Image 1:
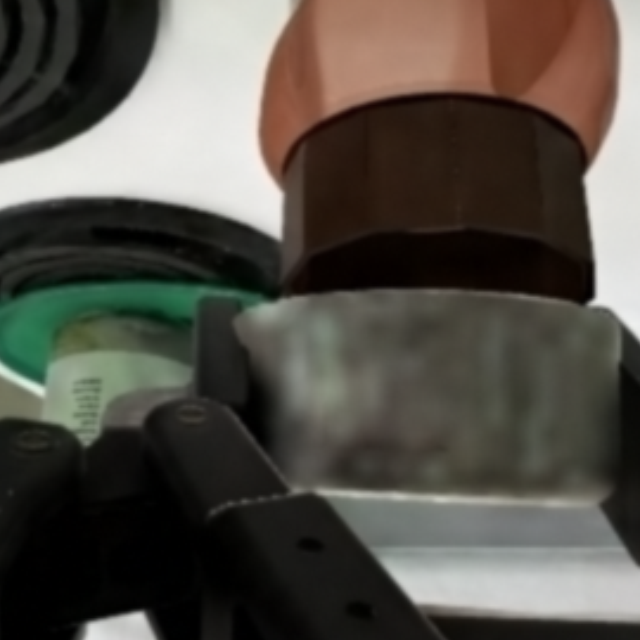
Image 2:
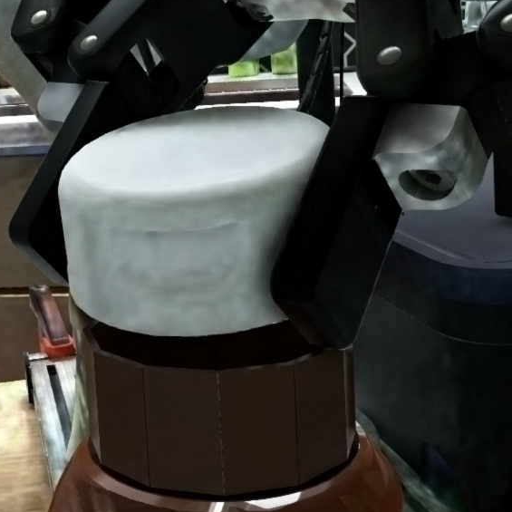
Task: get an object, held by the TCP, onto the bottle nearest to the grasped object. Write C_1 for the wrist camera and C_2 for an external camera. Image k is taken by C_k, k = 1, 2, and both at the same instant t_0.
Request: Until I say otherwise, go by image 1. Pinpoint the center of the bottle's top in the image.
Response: (434,292)
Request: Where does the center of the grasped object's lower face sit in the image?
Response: (417,326)
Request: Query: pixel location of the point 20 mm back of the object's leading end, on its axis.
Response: (420,467)
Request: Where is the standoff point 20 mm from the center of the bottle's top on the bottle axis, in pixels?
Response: (440,416)
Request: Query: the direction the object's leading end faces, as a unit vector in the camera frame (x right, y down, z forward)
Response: [0.05, -0.95, 0.30]
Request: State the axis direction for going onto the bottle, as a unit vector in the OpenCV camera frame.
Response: [0.10, -0.87, 0.47]
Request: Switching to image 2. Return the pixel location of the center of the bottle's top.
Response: (215,325)
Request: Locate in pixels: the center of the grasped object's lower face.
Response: (213,264)
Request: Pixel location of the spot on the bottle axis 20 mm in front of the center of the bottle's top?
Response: (208,215)
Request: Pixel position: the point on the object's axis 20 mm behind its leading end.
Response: (198,164)
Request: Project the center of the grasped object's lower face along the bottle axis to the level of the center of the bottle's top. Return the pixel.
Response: (216,311)
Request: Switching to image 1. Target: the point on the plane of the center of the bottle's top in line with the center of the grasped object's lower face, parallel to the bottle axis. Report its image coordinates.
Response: (415,271)
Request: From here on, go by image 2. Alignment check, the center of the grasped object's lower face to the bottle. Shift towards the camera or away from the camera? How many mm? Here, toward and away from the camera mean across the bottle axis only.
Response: Towards, 8.3 mm
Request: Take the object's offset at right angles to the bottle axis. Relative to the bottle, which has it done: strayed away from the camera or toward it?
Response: away
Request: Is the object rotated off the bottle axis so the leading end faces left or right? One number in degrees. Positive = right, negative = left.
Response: +5
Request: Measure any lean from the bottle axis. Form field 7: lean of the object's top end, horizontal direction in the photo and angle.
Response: Left, 5°
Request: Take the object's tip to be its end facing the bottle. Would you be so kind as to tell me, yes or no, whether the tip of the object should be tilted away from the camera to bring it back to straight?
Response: No
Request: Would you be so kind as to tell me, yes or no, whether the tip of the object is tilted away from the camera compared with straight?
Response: Yes
